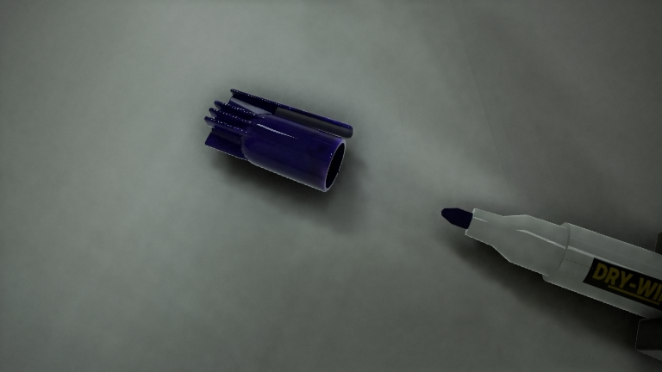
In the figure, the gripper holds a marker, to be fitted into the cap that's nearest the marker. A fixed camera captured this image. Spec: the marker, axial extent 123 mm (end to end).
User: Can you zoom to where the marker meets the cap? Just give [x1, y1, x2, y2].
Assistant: [302, 12, 662, 372]
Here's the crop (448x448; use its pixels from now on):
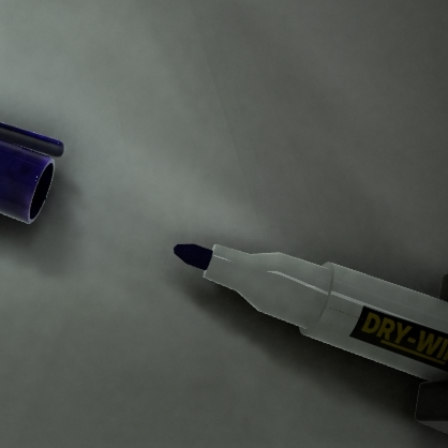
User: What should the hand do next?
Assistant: It's lined up and straight, so guide it straight in.
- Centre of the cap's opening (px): (41, 191)
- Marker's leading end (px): (173, 247)
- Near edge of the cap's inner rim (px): (35, 188)
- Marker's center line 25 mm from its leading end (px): (297, 291)
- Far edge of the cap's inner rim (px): (47, 193)
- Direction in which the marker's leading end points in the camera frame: [-0.92, -0.33, 0.22]
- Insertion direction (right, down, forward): [-0.92, -0.34, 0.21]
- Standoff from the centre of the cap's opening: 31 mm
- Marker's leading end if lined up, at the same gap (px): (176, 240)
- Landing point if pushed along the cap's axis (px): (38, 198)
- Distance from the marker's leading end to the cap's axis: 2 mm
